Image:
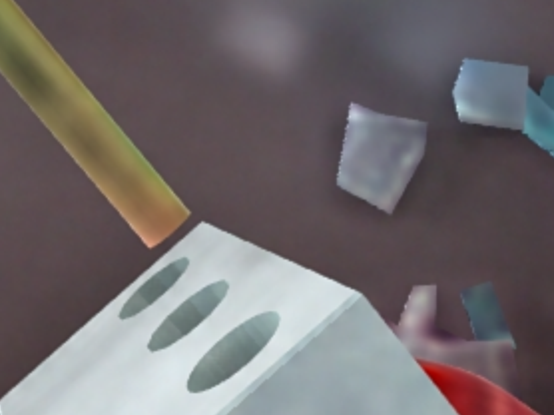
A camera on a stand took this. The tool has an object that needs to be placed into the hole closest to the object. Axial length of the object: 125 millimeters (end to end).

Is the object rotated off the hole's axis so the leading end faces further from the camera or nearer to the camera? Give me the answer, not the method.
Nearer
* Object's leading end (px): (169, 230)
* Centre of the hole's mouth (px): (187, 315)
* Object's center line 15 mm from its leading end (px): (81, 123)
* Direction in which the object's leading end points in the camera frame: [0.64, 0.73, 0.22]
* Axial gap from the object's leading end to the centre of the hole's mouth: 8.5 mm
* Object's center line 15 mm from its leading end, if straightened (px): (81, 124)
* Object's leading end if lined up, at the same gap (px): (139, 258)
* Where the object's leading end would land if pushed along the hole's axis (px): (217, 287)
